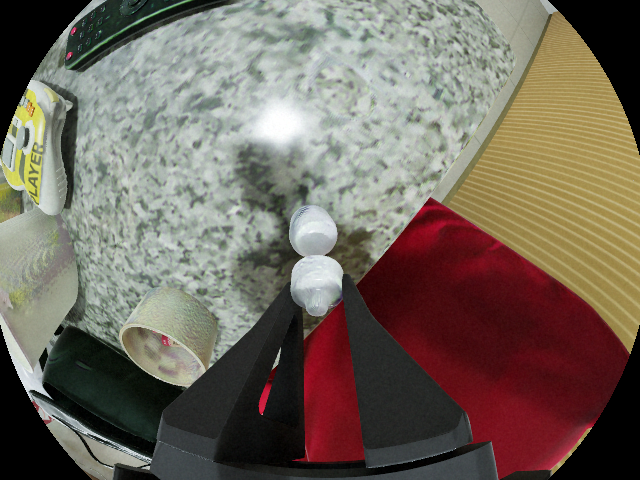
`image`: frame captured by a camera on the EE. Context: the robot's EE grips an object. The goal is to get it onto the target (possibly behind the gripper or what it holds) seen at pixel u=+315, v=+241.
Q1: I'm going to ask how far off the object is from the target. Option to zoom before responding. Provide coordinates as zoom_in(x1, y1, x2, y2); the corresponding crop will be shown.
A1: zoom_in(250, 180, 390, 320)
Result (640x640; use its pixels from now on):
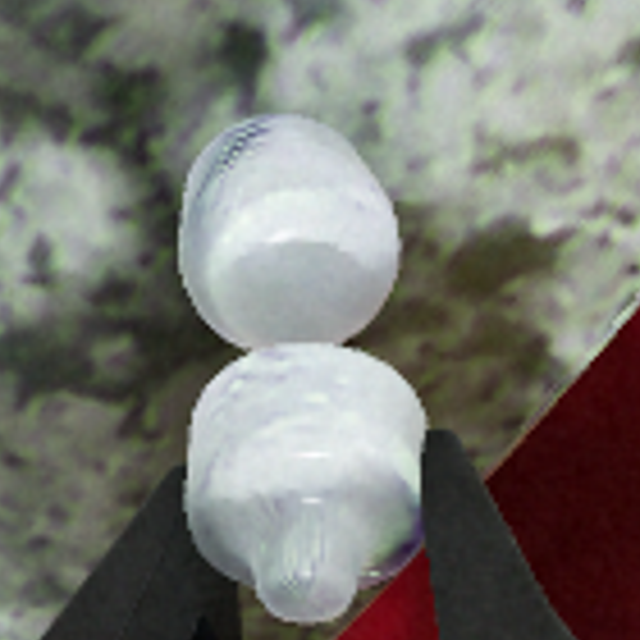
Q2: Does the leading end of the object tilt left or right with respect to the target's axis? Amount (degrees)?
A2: Right, 10 deg
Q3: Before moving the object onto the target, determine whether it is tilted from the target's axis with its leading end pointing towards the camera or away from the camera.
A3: Towards
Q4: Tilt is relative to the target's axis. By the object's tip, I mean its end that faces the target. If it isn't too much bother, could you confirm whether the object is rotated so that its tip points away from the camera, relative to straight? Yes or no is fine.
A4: No
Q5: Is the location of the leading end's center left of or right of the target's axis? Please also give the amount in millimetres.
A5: Left, 2 mm
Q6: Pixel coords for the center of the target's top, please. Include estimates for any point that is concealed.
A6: [297, 281]
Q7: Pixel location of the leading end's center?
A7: [309, 427]
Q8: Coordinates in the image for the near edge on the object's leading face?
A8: [284, 338]
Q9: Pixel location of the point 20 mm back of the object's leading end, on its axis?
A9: [306, 592]
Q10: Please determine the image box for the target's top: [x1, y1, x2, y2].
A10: [229, 218, 364, 342]
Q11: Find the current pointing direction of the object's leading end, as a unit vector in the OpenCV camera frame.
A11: [0.01, -0.59, 0.81]
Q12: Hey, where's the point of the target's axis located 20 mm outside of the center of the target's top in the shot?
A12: [316, 358]
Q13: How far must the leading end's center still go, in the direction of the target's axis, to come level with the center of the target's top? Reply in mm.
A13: 32 mm
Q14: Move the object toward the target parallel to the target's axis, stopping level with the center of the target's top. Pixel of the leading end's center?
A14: [280, 288]
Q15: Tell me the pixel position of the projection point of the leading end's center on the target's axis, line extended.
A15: [331, 419]
